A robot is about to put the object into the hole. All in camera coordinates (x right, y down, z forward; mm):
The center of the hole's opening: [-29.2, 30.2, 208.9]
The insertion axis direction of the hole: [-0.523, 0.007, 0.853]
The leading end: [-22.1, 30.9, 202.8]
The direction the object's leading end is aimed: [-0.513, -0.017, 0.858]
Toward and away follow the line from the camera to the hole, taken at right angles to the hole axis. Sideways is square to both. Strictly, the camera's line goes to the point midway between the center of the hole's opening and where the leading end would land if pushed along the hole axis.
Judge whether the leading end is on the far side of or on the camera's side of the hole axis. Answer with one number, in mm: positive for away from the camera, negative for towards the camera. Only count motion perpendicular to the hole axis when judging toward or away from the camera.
3.0

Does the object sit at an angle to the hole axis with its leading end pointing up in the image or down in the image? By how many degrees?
up, 2°

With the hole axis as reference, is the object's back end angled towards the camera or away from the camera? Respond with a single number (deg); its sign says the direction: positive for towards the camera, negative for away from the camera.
0
